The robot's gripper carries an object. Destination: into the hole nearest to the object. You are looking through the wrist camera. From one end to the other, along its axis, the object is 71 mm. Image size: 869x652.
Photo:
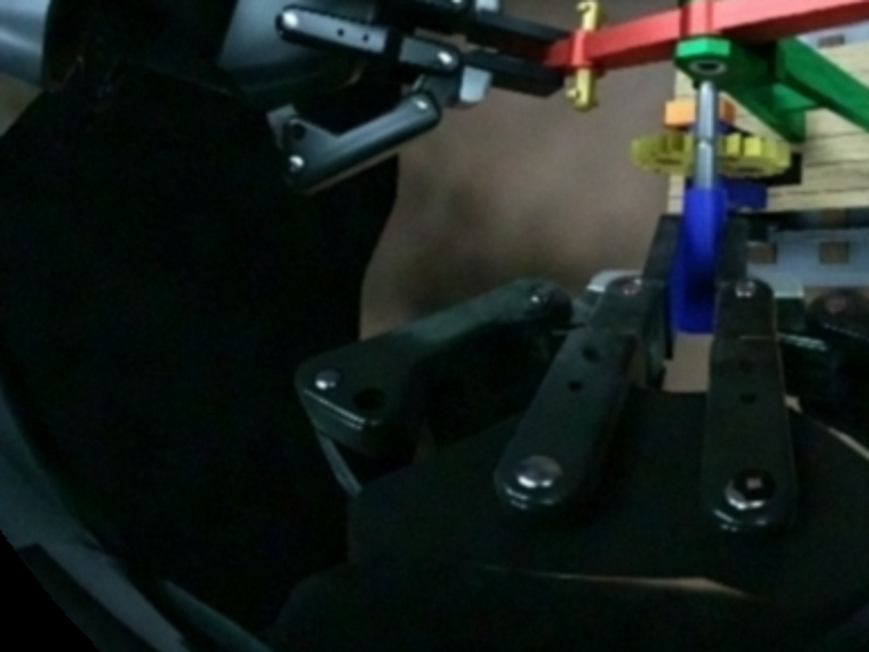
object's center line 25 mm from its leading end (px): (705, 168)
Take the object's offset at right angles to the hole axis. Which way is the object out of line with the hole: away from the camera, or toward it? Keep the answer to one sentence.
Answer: It is out of line toward the camera.
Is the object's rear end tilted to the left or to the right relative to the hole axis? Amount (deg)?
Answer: 1° right
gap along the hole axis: 8 mm
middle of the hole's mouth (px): (708, 67)
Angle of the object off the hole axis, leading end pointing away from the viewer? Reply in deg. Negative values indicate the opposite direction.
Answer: -2
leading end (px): (708, 84)
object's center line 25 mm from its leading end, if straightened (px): (704, 167)
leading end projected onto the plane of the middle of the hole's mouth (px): (709, 57)
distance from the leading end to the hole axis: 9 mm
